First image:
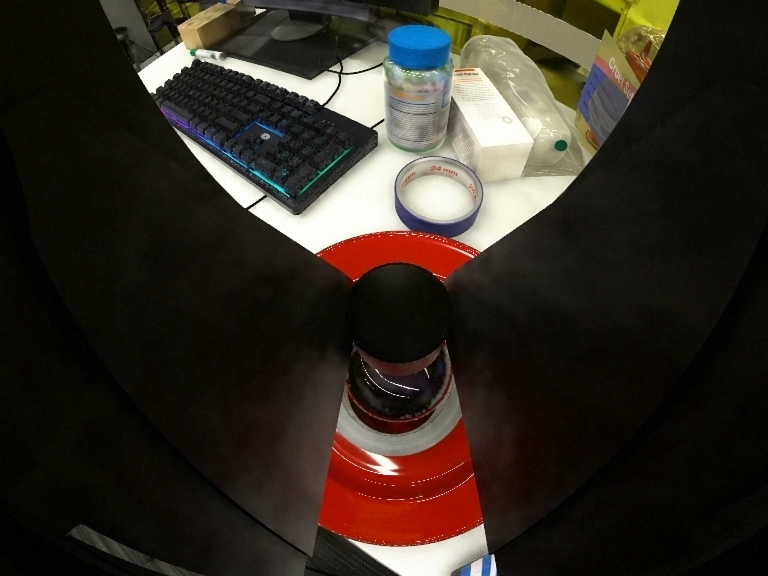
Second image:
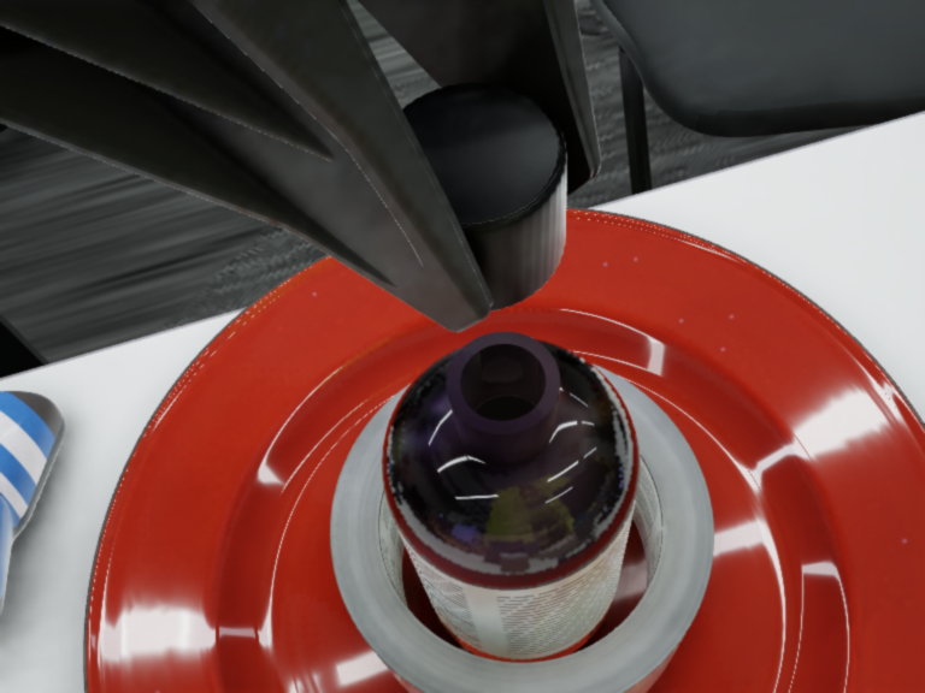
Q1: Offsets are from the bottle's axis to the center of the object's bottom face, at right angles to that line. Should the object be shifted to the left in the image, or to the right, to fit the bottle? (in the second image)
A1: It should be shifted to the right.

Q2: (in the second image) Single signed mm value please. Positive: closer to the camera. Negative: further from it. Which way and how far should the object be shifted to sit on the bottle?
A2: 2

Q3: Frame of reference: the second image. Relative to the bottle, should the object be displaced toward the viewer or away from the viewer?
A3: Toward the viewer

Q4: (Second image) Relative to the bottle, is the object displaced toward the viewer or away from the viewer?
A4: Away from the viewer
